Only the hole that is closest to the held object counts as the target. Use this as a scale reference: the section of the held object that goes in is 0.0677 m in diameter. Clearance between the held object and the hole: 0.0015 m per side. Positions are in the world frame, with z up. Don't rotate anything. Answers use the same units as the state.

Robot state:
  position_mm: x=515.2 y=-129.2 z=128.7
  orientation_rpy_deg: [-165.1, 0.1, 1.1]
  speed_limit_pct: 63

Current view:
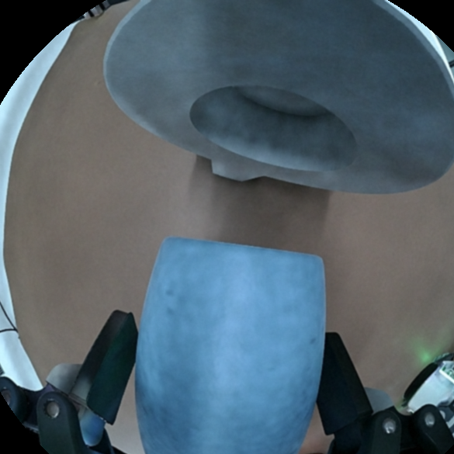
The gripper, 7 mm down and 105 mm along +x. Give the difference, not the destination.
x=105.0 y=0.0 z=-7.0
